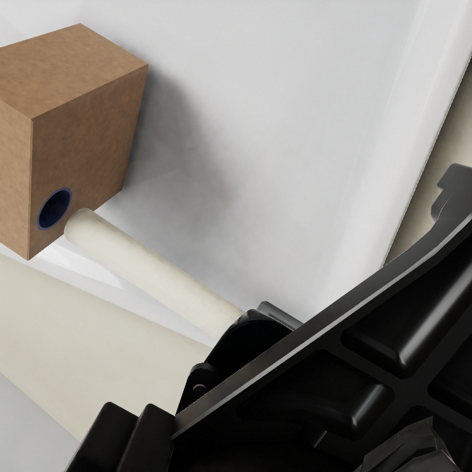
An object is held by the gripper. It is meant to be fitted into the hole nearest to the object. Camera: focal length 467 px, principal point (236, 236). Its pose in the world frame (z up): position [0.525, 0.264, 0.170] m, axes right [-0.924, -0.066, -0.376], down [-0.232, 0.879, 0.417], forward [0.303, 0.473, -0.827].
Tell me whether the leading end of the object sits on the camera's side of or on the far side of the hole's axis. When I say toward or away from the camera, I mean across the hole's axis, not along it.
far side
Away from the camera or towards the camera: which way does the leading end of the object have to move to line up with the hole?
towards
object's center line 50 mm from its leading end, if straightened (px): (184, 294)
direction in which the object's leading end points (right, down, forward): [-0.84, -0.55, 0.04]
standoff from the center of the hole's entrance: 6.0 mm
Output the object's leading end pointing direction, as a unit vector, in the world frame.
[0.91, -0.41, 0.06]
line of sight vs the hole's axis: 64 degrees
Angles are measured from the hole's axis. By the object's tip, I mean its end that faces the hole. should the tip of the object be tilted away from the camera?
yes
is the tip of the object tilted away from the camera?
no
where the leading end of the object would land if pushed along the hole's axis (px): (60, 212)
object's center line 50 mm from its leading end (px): (185, 295)
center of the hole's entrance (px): (54, 209)
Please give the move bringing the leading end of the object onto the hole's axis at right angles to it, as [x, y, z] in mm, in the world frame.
[-1.2, -3.3, 3.8]
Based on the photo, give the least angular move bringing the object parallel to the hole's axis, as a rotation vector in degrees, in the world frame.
[1, 3, 3]
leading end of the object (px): (73, 220)
